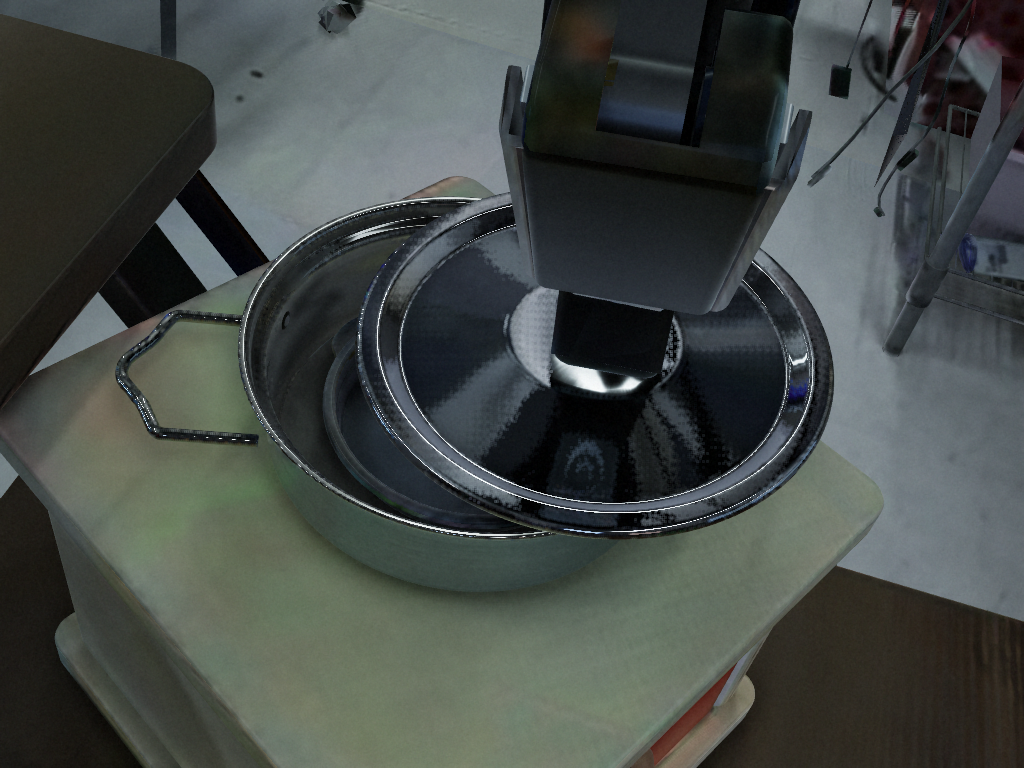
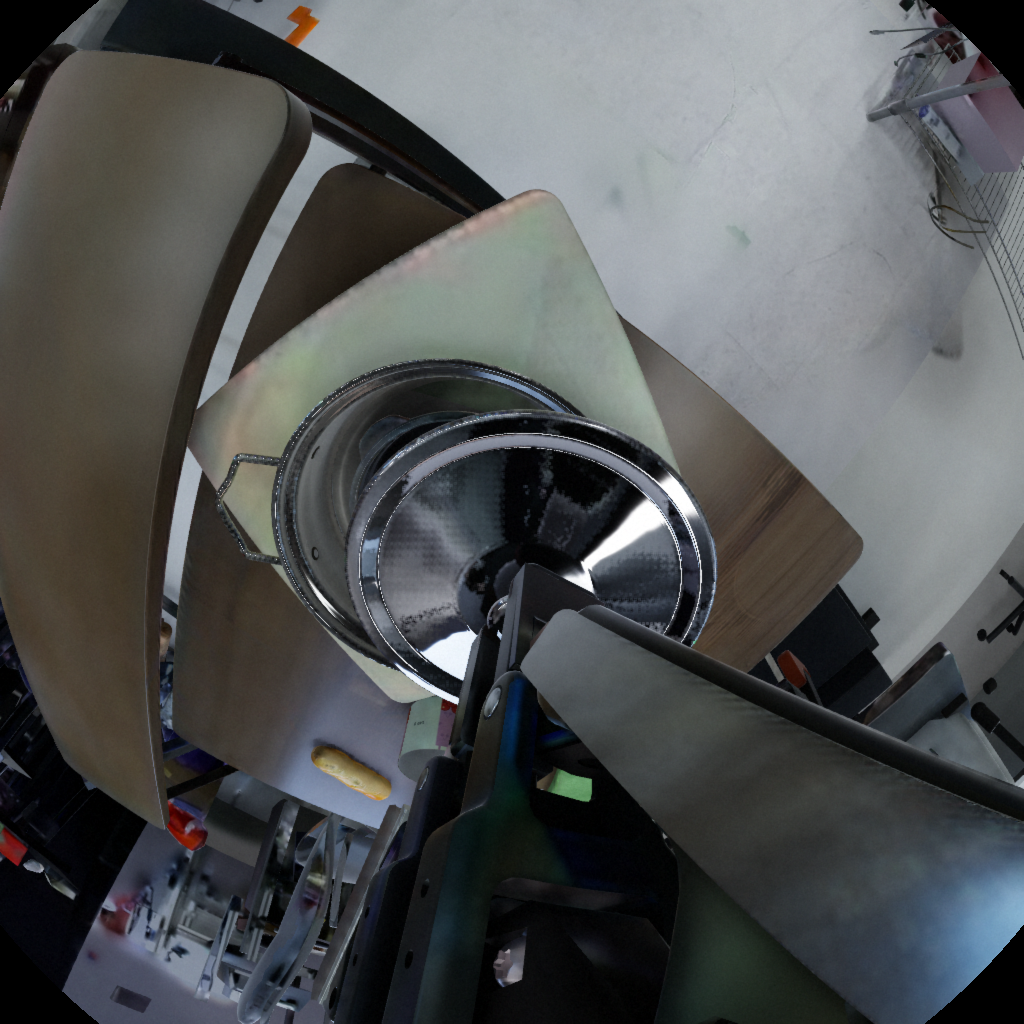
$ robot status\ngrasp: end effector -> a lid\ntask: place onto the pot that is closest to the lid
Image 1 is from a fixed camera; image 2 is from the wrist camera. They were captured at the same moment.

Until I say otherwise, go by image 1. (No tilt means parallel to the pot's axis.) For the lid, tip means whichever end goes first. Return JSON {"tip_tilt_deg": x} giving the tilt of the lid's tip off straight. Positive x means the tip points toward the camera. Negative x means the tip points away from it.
{"tip_tilt_deg": -2.1}

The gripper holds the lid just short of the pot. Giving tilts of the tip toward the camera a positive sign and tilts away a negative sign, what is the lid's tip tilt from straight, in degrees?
-2.1°

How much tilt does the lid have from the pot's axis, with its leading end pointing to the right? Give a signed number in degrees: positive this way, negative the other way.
4.4

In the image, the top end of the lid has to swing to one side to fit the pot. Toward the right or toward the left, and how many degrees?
Toward the right, 4.4°
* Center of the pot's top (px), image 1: (480, 343)
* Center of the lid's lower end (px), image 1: (593, 346)
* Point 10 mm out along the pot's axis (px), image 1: (486, 309)
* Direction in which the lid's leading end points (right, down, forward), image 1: [-0.06, 0.67, 0.74]
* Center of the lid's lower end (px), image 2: (527, 595)
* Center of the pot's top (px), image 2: (445, 553)
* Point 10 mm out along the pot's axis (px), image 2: (440, 575)
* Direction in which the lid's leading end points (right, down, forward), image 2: [0.09, -0.45, 0.89]
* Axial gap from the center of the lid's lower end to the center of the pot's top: 5.1 mm
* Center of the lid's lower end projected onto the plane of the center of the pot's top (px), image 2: (527, 584)
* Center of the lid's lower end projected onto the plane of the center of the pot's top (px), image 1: (589, 363)

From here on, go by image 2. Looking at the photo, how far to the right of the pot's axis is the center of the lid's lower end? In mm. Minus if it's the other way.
22.2
